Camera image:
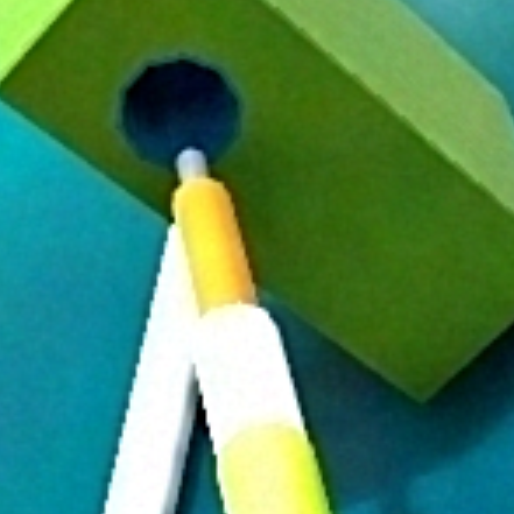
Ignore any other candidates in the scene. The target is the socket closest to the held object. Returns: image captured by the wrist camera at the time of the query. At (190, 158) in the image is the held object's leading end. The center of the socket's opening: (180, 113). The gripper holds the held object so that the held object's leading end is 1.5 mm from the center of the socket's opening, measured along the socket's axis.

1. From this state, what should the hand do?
Tilt the held object's tail end 4 deg toward the viewer, pivoting on its leading end. Shift the held object 3.8 mm toward the viewer. Then push it straight in.
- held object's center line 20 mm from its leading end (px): (224, 297)
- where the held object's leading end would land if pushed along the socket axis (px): (188, 150)
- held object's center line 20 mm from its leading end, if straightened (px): (220, 285)
